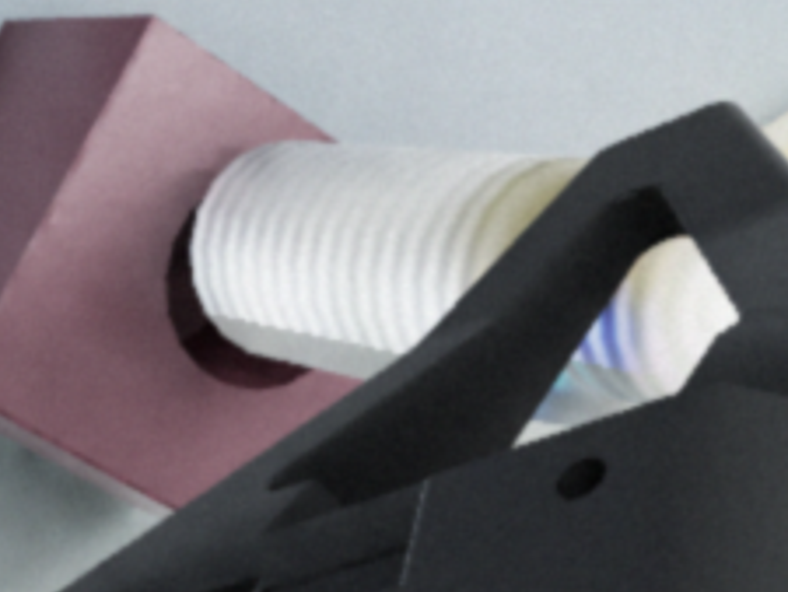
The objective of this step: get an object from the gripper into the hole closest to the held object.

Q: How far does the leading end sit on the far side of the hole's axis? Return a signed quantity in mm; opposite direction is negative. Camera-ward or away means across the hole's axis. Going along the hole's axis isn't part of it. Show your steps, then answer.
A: Leading end at (277, 248), hole at (263, 280)
Gap along the axis ≈ 5.7 mm
Pushed straight in, it lands at (255, 244)
Its miss has a component of 14.9 px closer to the camera
Scale that way ≈ 6.8 px/mm
Offset = 14.9 / 6.8 = 2.2 mm
=> -2.2
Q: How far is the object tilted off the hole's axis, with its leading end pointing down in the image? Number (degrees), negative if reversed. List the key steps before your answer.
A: Leading end at (277, 248)
50 mm back along its center line: (526, 284)
If it were straight, that would be at (519, 288)
The difference has a component of 5.5 px up in the image
At about 9.68 px/mm, that's 5.5 / 9.68 = 0.6 mm
Its back end leans asin(0.6 / 50) = 1° that way, so its leading end points down in the image
=> 1
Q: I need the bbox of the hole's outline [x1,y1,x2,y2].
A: [166, 172, 355, 388]
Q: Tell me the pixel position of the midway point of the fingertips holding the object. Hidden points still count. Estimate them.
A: (744, 249)
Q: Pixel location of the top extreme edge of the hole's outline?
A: (283, 172)
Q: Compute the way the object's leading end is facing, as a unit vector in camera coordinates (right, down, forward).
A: [-0.51, -0.02, 0.86]
